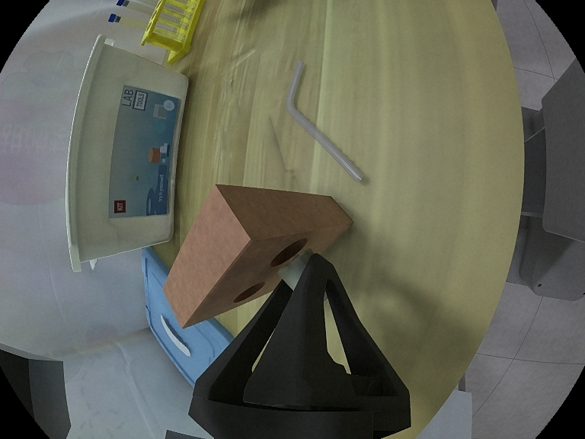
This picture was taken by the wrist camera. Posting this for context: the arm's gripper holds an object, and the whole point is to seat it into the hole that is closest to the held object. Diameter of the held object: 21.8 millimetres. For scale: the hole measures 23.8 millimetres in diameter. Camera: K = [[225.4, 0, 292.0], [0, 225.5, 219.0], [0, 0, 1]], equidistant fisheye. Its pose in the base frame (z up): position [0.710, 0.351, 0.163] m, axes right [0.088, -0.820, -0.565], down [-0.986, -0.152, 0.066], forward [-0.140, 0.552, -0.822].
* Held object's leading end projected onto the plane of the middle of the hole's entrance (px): [289, 254]
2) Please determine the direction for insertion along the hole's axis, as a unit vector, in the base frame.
[0.62, 0.78, 0.00]
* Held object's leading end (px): [293, 259]
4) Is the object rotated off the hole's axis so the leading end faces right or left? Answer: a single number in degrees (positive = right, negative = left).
-1
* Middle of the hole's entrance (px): [289, 253]
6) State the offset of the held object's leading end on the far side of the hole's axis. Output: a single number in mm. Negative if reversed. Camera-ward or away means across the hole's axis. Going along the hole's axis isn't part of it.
2.2
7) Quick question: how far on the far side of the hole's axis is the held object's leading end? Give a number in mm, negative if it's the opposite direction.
2.2
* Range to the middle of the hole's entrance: 11.7 cm
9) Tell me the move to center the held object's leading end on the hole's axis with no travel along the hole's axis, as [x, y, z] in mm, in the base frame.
[1.2, -1.0, 1.6]
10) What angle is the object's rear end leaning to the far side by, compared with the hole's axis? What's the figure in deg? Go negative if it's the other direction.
14
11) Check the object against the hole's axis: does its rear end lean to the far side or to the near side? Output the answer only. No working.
Far side
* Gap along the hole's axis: 3.5 mm
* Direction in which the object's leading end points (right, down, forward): [-0.61, -0.78, 0.10]
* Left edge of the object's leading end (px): [276, 272]
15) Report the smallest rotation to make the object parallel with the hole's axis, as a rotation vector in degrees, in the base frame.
[-9, 8, 7]
